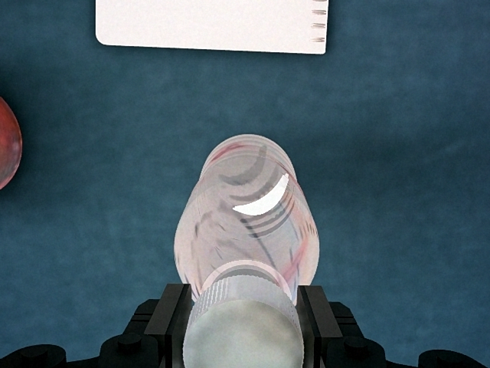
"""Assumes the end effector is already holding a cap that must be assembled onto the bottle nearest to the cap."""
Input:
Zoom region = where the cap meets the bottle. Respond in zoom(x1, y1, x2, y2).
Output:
zoom(170, 148, 390, 368)
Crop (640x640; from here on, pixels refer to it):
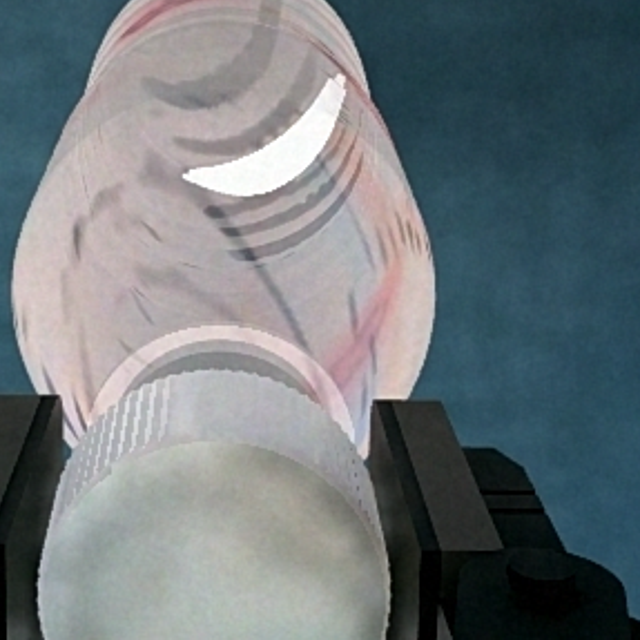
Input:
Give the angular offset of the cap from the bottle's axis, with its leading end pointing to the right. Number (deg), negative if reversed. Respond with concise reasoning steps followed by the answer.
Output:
Leading end at (215, 522)
10 mm back along its center line: (214, 567)
If it were straight, that would be at (214, 575)
The difference has a component of 0.3 px to the right
At about 10.51 px/mm, that's 0.3 / 10.51 = 0.0 mm
Its rear end leans asin(0.0 / 10) = 0° that way
Answer: 0
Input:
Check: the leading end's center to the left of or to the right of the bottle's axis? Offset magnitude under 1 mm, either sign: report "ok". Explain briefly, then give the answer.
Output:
Leading end at (215, 522), bottle at (219, 454)
Gap along the axis ≈ 24.0 mm
Pushed straight on, it lands at (218, 418)
Its miss has a component of 2.1 px to the left
Scale that way ≈ 8.52 px/mm
Offset = 2.1 / 8.52 = 0.2 mm
Answer: ok
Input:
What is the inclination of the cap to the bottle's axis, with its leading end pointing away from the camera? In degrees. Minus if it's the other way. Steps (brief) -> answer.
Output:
If it were straight, the cap would be seen about 29° from end-on
It's seen about 24° from end-on
Its rear end leans 29 - 24 = 5° nearer to the camera, so its leading end points further from the camera
Answer: 5
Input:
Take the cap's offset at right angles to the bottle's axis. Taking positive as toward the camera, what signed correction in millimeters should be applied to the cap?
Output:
-4.5 mm
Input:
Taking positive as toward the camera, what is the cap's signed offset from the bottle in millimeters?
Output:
+4.5 mm
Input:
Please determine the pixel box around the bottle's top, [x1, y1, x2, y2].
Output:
[84, 327, 354, 574]
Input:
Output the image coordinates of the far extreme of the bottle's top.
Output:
(216, 576)
